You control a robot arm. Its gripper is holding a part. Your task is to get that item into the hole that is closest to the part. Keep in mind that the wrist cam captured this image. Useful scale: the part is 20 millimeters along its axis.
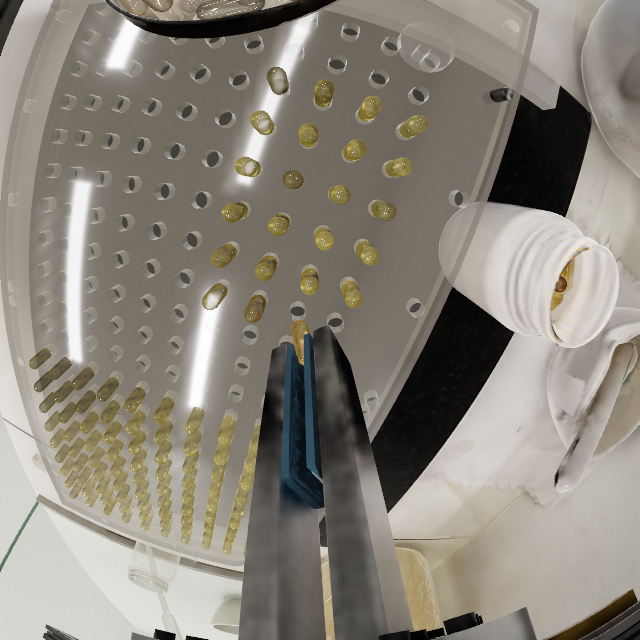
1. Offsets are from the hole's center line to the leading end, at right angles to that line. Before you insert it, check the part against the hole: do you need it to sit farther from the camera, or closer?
Closer
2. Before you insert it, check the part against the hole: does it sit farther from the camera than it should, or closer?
Farther
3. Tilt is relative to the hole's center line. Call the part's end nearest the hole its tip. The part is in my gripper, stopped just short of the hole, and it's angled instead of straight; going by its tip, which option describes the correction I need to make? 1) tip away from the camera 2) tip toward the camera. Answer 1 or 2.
1
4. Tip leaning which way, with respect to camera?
Toward the camera.
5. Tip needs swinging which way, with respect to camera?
Away from the camera.
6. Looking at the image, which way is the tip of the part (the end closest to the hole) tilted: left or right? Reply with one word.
left
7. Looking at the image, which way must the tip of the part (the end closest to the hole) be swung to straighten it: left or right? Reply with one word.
right
